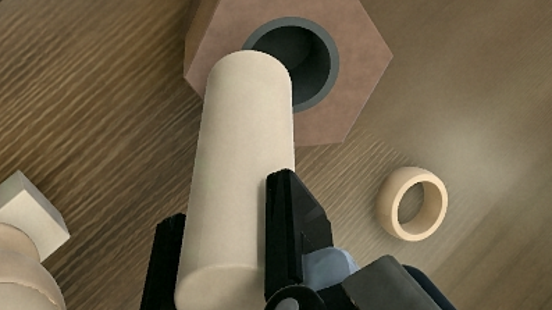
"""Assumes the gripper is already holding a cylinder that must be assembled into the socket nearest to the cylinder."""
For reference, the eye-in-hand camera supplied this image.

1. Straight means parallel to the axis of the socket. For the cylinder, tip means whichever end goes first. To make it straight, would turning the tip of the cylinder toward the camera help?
No
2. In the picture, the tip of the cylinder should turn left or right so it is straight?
left
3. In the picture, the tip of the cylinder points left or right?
right
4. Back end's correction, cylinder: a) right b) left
a
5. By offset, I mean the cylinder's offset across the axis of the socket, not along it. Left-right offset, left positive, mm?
15.5 mm
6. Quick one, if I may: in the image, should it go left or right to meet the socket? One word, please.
right
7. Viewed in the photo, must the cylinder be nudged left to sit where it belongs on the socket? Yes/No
No
